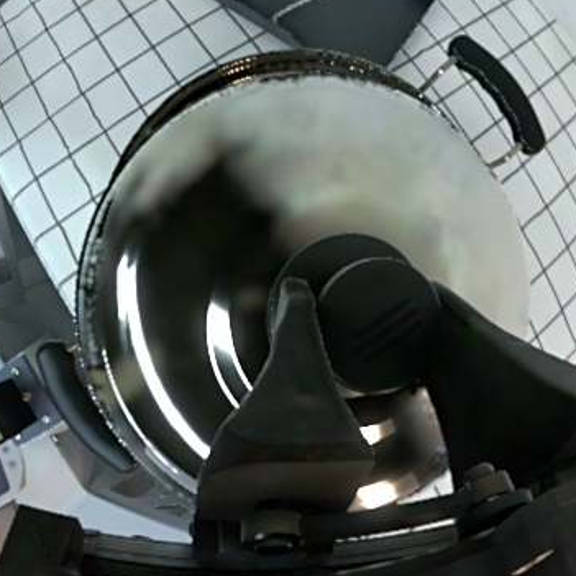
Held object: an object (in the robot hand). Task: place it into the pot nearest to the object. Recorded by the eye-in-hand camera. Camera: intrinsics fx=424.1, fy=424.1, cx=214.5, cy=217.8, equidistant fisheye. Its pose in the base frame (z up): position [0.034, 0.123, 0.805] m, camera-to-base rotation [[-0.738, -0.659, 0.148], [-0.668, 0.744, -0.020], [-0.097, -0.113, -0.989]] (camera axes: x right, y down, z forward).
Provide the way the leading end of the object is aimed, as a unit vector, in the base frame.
[0.05, 0.06, -1.00]
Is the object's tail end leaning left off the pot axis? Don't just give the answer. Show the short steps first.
Leading end at [320, 307]
50 mm back along its center line: [355, 319]
If it were straight, that would be at [343, 322]
The difference has a component of 11.7 px right
At about 3.03 px/mm, that's 11.7 / 3.03 = 3.9 mm
Its tail end leans asin(3.9 / 50) = 4° that way, so its leading end points left
=> no
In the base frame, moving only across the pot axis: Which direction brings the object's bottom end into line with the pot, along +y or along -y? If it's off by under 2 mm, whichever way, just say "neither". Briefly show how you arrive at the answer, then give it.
Move right ≈ -1.0 mm, along [-0.74, -0.67, 0.00]
Move toward the bottom of the picture ≈ -27.2 mm, along [-0.67, 0.74, 0.00]
y: -1.0 × -0.67 + -27.2 × 0.74 = -19.5 mm
=> -y
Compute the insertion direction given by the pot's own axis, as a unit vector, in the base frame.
[0.00, 0.00, -1.00]
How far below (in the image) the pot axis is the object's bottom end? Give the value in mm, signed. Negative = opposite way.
27.2
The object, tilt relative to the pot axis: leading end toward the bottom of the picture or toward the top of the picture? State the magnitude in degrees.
down, 1°
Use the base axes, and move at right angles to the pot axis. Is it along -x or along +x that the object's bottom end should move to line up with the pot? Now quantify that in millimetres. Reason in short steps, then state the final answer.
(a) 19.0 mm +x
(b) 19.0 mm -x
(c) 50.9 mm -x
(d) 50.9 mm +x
Move right ≈ -1.0 mm, along [-0.74, -0.67, 0.00]
Move toward the bottom of the picture ≈ -27.2 mm, along [-0.67, 0.74, 0.00]
x: -1.0 × -0.74 + -27.2 × -0.67 = 19.0 mm
=> a
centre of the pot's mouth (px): [308, 248]
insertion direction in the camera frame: [0.10, 0.11, 0.99]
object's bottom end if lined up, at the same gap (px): [318, 244]
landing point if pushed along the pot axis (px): [310, 301]
